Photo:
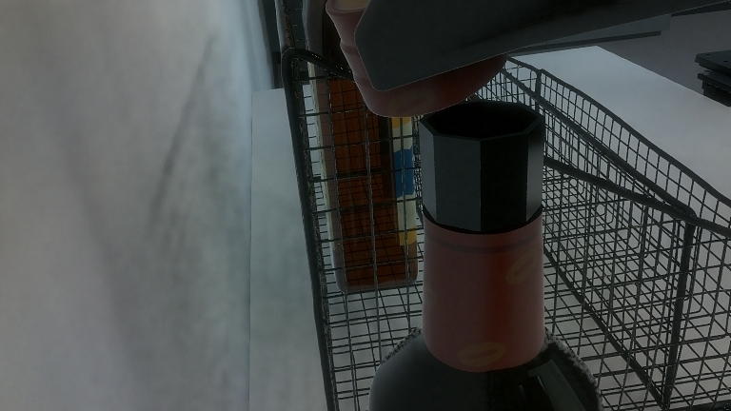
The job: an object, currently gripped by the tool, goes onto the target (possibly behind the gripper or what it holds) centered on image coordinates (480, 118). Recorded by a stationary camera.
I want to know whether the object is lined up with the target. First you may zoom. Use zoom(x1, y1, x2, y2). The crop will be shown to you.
zoom(330, 0, 630, 300)
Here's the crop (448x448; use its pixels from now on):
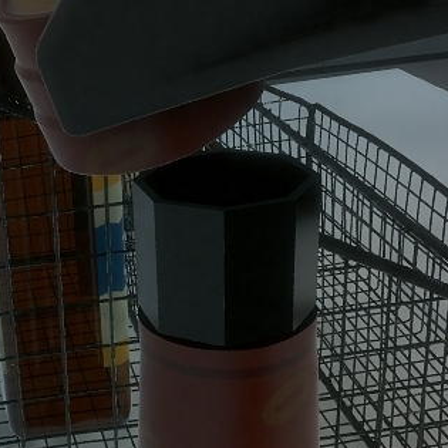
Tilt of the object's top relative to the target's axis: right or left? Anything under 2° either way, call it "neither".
Left
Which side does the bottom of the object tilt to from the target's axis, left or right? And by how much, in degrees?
16° right
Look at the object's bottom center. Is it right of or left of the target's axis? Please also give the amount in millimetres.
9.2 mm left
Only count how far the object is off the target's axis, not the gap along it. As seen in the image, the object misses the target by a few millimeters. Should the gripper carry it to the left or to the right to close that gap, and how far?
To the right, 9.2 mm
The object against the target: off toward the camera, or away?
away
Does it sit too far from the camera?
Yes.
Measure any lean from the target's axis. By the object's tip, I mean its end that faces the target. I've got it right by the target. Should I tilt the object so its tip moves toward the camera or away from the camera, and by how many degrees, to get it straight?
Tip toward the camera, 10°
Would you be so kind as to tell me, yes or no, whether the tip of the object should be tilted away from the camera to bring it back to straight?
No
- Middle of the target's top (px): (225, 177)
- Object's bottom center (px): (159, 122)
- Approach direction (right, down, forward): [0.08, 0.89, 0.45]
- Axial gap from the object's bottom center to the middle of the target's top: 8.0 mm
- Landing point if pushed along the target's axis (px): (161, 174)
